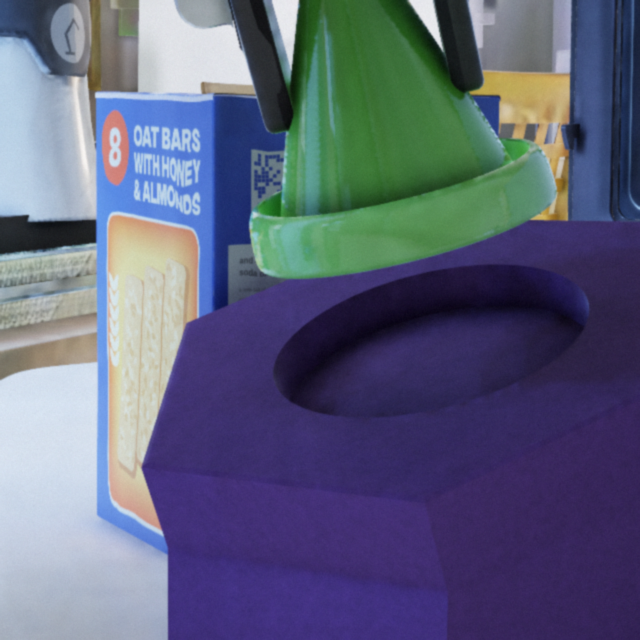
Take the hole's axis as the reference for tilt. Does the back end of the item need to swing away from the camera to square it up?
No
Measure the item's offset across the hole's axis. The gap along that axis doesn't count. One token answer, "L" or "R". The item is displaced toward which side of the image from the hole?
R
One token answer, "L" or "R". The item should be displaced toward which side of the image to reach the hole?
L
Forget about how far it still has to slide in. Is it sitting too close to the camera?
Yes
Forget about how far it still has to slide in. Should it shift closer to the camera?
No
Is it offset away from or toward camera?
Toward
